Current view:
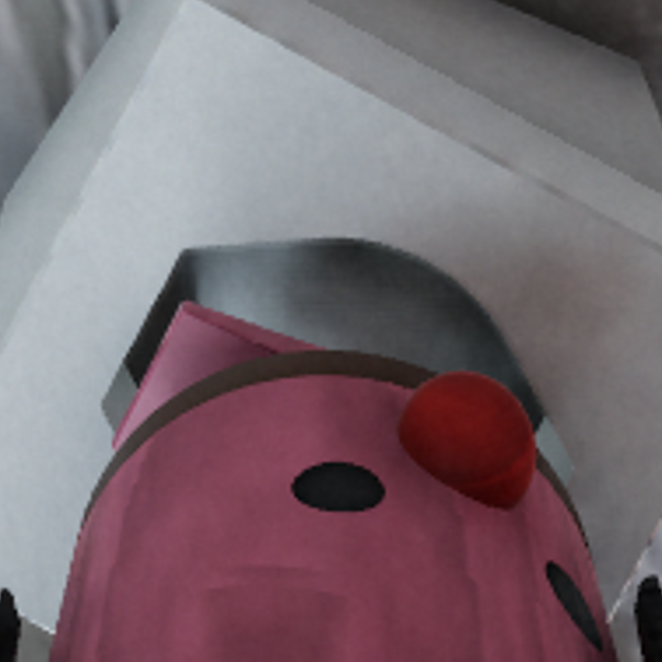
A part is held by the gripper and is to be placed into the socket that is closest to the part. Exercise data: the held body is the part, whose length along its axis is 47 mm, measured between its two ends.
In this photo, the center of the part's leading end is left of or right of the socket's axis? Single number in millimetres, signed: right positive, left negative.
-0.5
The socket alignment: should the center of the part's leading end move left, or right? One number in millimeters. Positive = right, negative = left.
0.5
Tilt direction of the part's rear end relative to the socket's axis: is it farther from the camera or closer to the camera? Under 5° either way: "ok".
Farther
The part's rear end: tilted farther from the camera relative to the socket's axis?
Yes
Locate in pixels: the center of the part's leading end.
(329, 450)
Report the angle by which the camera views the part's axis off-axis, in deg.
31
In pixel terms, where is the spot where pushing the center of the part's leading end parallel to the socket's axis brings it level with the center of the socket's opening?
(329, 440)
